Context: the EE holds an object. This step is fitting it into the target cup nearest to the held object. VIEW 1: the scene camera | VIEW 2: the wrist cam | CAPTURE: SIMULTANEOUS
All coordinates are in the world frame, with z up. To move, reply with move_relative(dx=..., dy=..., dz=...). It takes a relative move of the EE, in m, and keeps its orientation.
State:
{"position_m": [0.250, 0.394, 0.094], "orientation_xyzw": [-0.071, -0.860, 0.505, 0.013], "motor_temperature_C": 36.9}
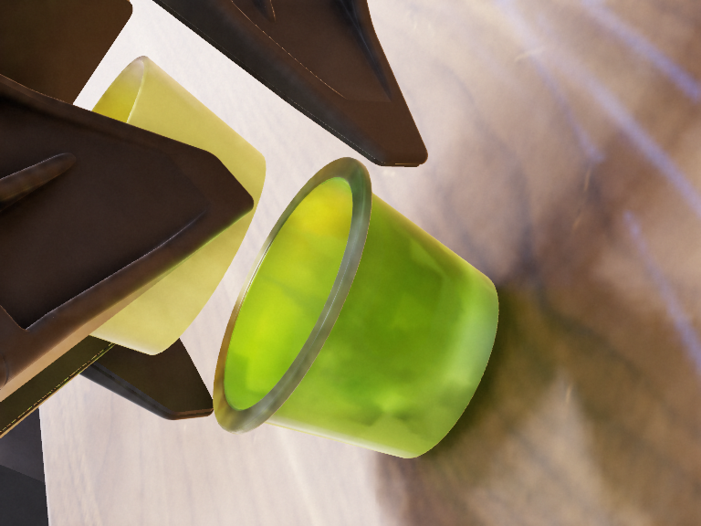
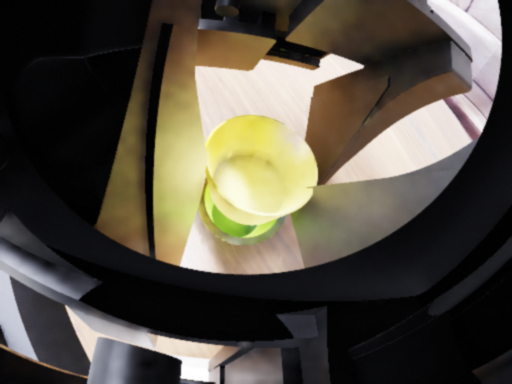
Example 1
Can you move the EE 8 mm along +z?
move_relative(dx=0.000, dy=0.000, dz=0.008)

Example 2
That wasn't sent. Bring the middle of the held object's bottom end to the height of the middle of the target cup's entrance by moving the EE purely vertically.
move_relative(dx=0.000, dy=0.000, dz=-0.017)

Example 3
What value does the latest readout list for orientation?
[-0.071, -0.860, 0.505, 0.013]
